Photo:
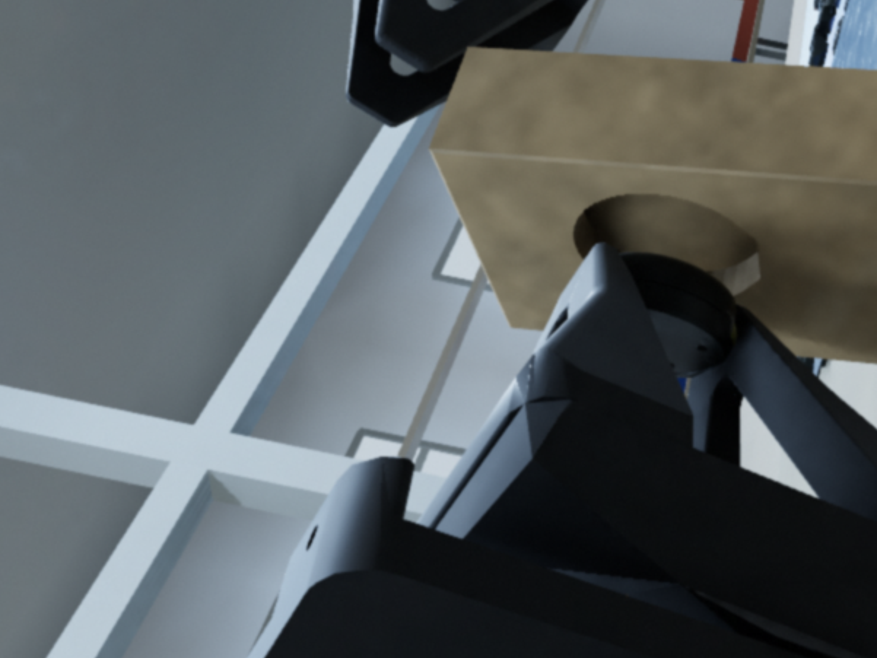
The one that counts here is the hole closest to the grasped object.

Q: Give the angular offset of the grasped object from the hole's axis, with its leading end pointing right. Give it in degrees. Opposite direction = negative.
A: +2

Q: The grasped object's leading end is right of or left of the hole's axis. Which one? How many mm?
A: 0.4 mm right

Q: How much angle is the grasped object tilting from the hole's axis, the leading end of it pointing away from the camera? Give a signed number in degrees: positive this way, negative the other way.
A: -6

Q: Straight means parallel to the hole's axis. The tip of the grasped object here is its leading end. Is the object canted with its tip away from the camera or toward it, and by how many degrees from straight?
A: Tip toward the camera, 6°
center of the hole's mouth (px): [667, 252]
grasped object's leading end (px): [663, 280]
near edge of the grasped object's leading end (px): [670, 248]
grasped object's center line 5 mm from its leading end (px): [657, 305]
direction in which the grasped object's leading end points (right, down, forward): [0.21, -0.87, 0.45]
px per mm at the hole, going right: 5.4
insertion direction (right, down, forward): [0.17, -0.82, 0.54]
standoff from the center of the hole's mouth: 6.3 mm
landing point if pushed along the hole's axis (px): [670, 252]
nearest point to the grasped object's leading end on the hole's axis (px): [661, 280]
